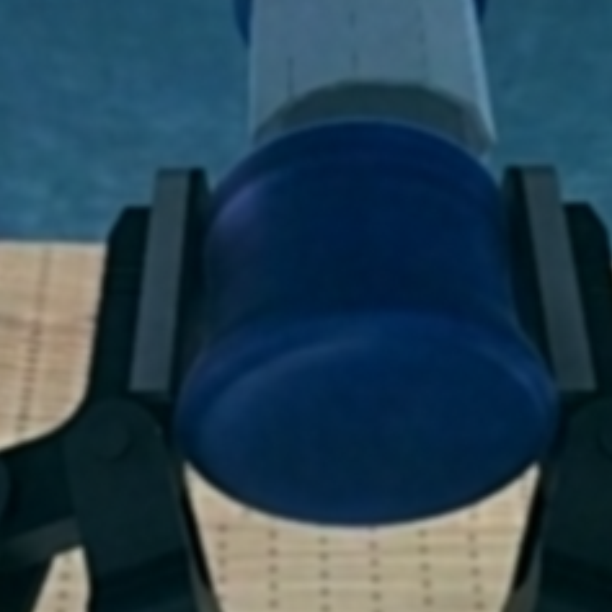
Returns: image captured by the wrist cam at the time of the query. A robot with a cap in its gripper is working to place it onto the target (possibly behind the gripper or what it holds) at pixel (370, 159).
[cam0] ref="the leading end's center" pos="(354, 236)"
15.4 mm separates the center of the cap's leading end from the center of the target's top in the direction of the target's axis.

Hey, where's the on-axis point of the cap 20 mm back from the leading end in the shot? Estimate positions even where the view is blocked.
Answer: (360, 338)
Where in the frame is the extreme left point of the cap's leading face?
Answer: (205, 246)
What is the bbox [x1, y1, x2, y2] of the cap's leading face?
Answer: [203, 118, 505, 327]
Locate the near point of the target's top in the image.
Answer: (366, 75)
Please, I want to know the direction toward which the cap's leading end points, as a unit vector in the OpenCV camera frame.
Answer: [-0.02, -0.75, 0.66]
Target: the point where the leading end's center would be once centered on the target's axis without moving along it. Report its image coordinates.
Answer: (375, 238)
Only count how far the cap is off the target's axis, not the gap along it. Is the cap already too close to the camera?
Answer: Yes
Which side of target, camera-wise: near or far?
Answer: Near.
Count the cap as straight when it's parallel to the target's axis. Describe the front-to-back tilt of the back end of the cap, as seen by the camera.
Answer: Leaning toward the camera
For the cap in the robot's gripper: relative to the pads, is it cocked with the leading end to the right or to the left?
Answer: Left
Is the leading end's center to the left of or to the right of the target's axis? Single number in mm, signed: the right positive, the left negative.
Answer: -3.3
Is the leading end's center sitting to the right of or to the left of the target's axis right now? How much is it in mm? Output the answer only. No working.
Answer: 3.3 mm left
